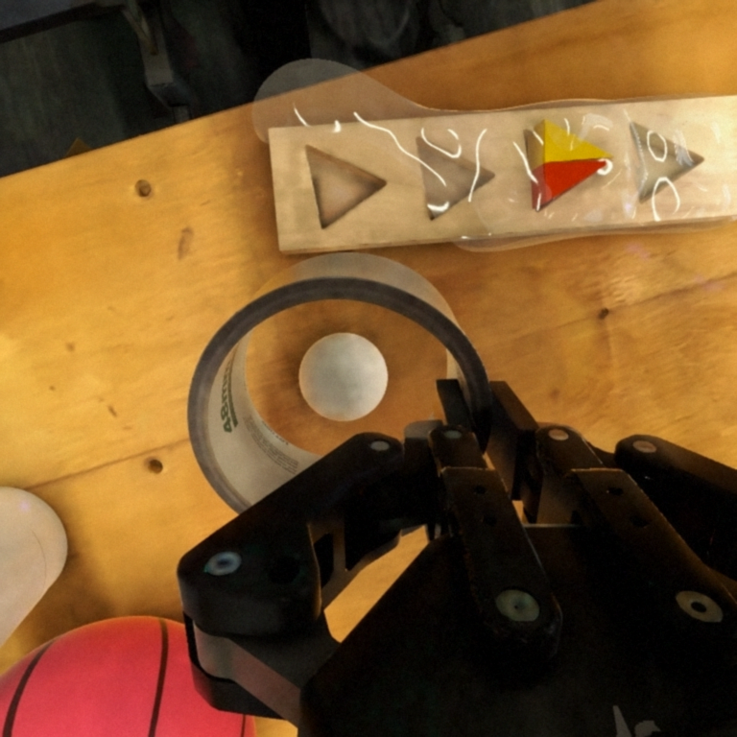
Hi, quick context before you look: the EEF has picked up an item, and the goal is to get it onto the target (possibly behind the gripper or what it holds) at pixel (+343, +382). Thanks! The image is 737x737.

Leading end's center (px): (344, 368)
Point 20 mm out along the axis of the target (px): (343, 390)

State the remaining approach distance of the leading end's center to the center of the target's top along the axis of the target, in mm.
Unclear when looking along the axis: about 0 to 22 mm. A side view would settle it.
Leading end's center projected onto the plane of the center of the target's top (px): (344, 364)
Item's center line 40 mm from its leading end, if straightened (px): (344, 383)

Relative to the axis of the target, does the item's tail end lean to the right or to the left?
Left

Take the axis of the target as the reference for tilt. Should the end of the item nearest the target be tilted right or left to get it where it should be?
left

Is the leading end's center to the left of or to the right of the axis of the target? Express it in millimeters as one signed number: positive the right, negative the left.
1

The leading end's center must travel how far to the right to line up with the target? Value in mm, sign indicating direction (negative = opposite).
-1

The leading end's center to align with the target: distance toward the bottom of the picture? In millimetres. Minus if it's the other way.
8

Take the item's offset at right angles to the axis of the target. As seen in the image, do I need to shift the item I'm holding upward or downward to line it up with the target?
downward

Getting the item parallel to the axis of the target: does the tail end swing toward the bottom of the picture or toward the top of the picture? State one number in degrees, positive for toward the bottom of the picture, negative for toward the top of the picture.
-13.9

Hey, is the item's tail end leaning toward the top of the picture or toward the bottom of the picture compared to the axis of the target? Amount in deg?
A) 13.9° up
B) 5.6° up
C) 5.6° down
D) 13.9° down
D
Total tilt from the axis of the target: 14.3°
